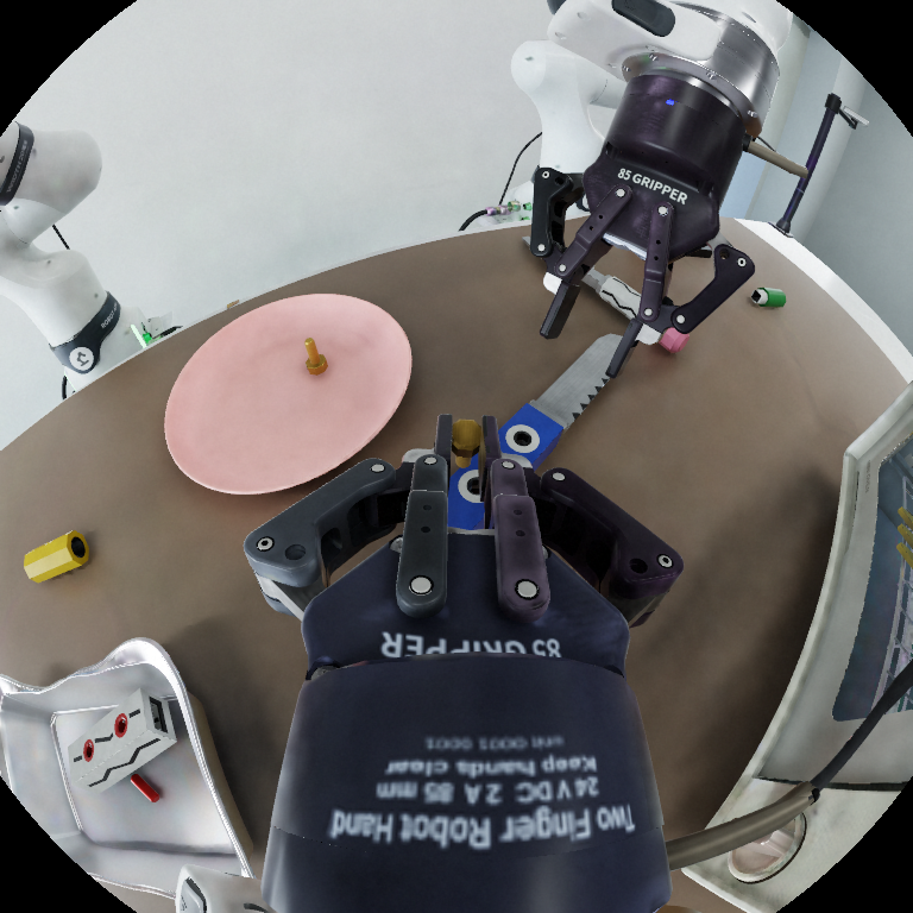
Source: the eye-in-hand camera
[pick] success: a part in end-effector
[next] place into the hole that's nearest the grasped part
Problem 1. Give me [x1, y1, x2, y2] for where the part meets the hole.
[390, 400, 510, 520]
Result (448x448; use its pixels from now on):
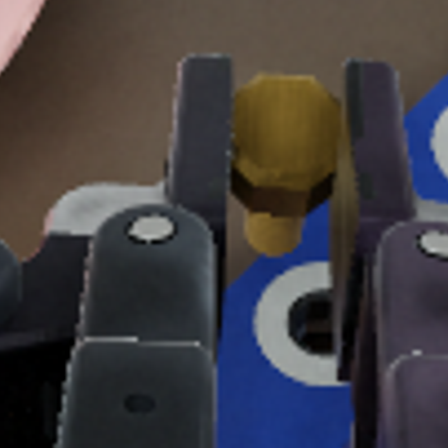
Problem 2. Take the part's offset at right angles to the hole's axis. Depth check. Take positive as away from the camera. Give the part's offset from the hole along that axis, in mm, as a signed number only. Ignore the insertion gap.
+2
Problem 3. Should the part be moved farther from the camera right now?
No
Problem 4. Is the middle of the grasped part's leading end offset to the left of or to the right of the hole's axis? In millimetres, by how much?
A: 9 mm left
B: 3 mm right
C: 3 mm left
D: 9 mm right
A
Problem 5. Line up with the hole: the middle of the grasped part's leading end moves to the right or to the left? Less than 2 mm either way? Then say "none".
Right
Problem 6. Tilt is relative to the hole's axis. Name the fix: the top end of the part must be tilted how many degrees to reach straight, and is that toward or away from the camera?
5 degrees away from the camera
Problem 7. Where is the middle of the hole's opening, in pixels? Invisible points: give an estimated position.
(324, 322)
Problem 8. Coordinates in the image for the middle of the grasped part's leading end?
(273, 236)
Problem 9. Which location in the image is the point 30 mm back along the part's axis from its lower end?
(284, 127)
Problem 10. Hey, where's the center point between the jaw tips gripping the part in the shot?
(282, 124)
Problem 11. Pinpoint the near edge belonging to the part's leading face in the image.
(270, 260)
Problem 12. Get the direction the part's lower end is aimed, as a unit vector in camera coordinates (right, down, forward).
[-0.03, 0.46, 0.89]
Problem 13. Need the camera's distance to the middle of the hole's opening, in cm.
21.6 cm
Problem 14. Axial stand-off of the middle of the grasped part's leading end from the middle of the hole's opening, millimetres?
19 mm
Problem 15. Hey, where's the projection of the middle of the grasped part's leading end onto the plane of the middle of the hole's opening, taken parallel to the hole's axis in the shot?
(268, 302)
